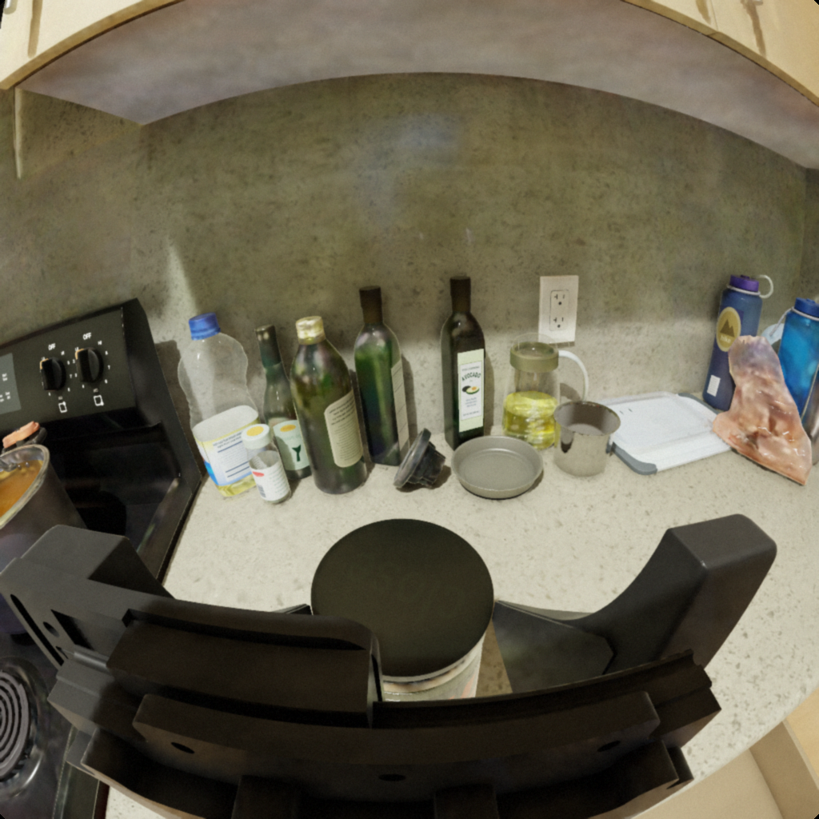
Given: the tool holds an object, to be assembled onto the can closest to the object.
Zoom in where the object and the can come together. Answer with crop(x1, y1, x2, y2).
crop(230, 430, 540, 740)
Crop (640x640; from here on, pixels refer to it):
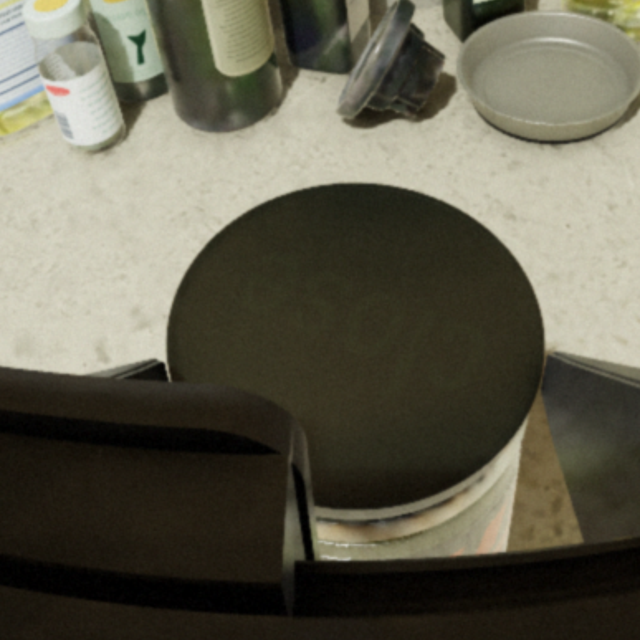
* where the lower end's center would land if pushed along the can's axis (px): (359, 366)
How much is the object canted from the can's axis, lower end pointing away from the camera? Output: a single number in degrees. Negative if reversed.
8
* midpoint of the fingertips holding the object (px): (355, 380)
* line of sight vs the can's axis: 33°
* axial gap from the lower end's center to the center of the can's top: 8.1 mm
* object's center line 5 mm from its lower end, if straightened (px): (353, 333)
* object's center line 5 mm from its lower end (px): (355, 335)
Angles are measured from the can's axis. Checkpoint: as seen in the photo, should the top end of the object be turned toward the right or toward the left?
left
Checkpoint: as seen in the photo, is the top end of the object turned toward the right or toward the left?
right
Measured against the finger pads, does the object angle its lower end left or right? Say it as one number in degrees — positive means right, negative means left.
-1
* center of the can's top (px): (357, 372)
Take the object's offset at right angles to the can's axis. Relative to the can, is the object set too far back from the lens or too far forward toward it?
Too far back from the lens, 1.5 mm.
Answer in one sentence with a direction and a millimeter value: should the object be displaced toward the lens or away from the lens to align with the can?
It should be displaced 1.5 mm toward the lens.
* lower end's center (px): (355, 346)
